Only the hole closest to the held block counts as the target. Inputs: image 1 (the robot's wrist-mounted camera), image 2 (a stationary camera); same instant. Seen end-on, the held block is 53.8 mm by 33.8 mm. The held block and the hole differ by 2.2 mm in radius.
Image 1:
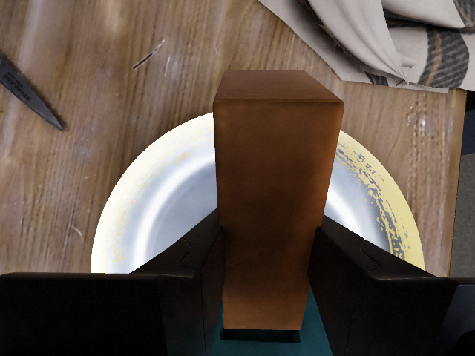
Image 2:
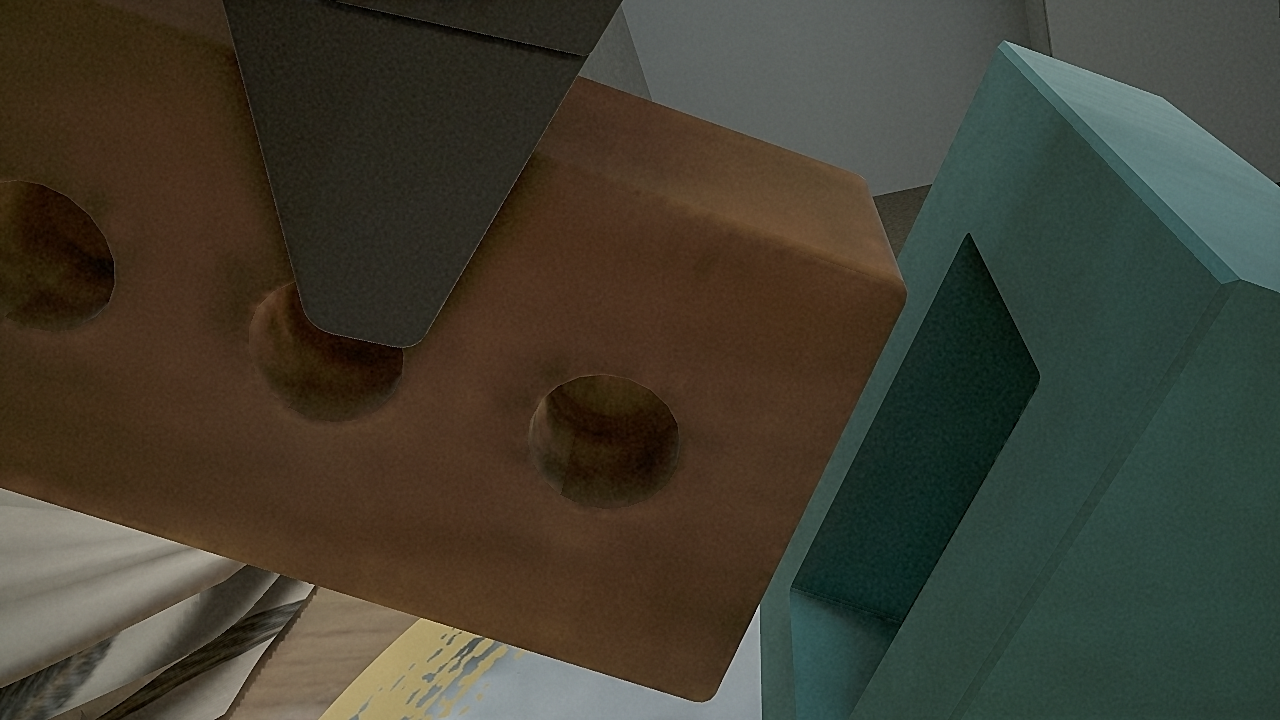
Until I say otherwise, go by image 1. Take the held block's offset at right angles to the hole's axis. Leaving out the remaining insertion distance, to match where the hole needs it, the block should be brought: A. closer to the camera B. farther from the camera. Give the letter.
B
